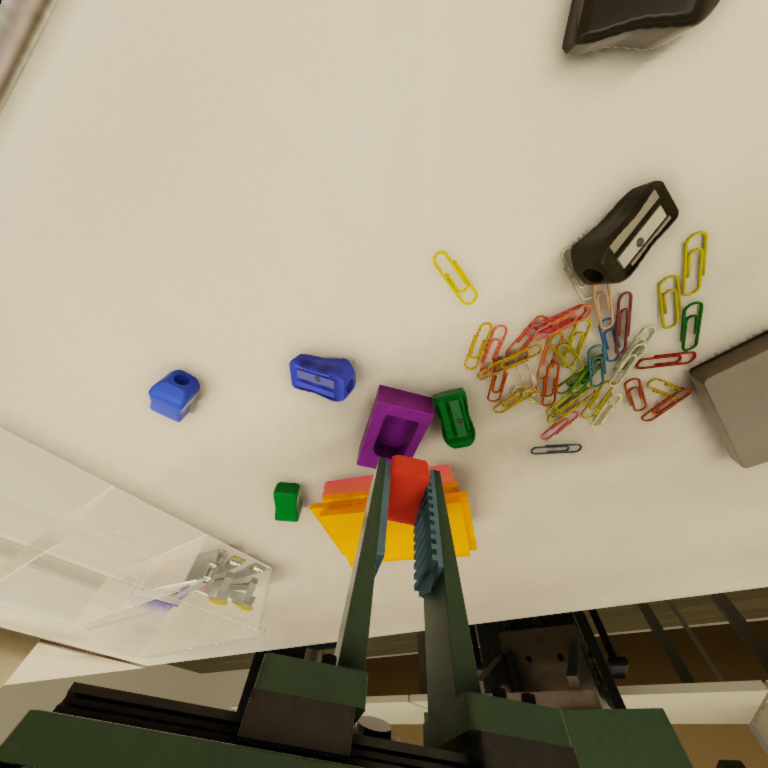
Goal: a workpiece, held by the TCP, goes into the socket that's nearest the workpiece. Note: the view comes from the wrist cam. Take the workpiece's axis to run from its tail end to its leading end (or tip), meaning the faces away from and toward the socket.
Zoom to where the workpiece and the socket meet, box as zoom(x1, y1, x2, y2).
zoom(300, 370, 480, 550)
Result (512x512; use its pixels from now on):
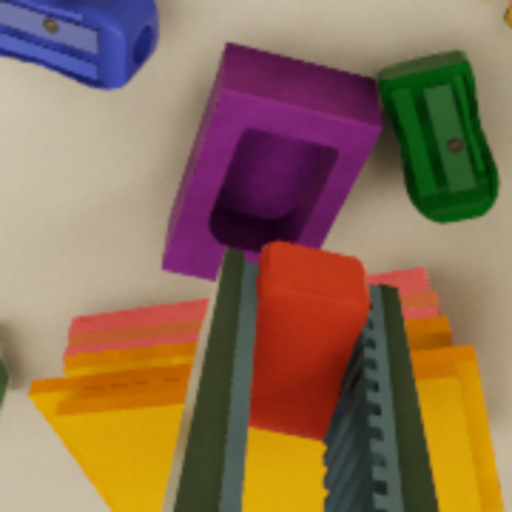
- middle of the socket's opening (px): [267, 197]
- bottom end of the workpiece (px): [291, 311]
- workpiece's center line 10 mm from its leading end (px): [291, 357]
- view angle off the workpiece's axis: 50°
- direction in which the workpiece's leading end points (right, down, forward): [0.07, -0.52, 0.85]
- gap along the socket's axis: 29.1 mm
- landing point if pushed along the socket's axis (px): [290, 198]
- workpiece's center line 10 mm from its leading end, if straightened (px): [292, 359]
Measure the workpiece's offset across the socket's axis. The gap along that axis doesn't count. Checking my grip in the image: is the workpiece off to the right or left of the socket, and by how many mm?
Right, 5.0 mm
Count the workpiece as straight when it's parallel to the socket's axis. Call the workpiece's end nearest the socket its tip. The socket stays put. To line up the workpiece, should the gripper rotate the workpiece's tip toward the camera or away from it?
Rotate the tip 3° toward the camera.
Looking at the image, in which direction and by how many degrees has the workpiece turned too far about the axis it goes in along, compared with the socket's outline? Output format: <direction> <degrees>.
counterclockwise 3
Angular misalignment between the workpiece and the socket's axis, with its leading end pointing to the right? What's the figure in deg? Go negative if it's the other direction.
1
